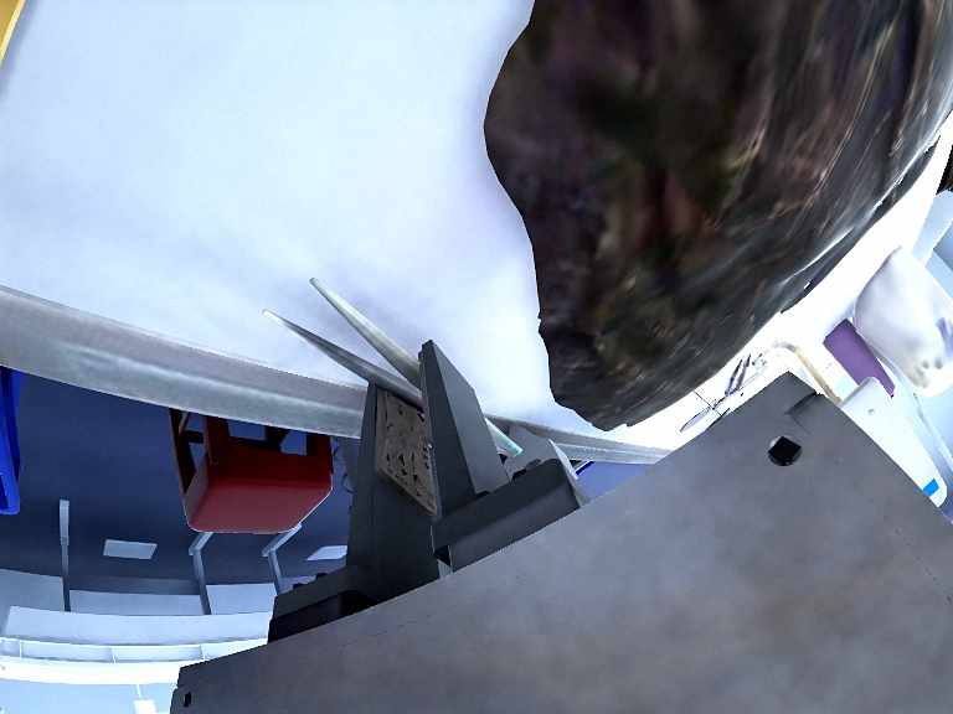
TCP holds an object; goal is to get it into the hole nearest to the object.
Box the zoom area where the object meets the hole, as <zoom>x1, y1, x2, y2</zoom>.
<zoom>450, 400, 580, 530</zoom>
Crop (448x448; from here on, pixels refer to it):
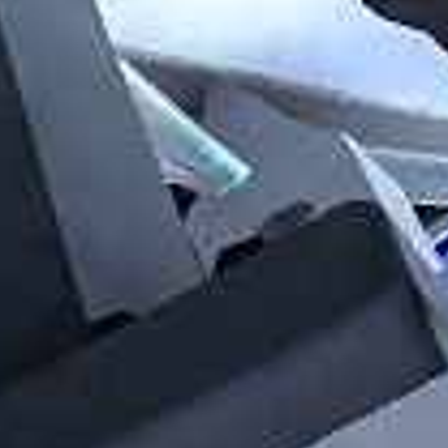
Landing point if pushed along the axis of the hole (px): (276, 215)
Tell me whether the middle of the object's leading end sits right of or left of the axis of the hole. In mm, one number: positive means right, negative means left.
-1.2
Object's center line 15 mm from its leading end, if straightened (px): (194, 161)
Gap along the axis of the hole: 24.3 mm
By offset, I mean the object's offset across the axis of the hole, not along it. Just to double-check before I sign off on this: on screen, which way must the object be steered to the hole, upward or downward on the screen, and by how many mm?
Downward, 1.1 mm
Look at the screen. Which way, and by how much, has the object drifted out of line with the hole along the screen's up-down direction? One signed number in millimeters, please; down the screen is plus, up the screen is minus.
-1.1 mm
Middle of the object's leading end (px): (228, 184)
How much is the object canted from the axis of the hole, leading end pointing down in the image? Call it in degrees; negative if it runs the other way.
2
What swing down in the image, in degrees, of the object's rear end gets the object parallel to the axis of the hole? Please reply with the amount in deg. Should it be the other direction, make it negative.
2
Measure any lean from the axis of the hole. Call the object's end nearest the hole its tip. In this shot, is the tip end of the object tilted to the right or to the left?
It's tilted to the right.
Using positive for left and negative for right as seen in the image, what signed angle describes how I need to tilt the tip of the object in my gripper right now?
4°
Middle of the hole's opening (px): (283, 221)
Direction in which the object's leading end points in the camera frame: [0.45, 0.43, 0.79]
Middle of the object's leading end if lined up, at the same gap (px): (236, 190)
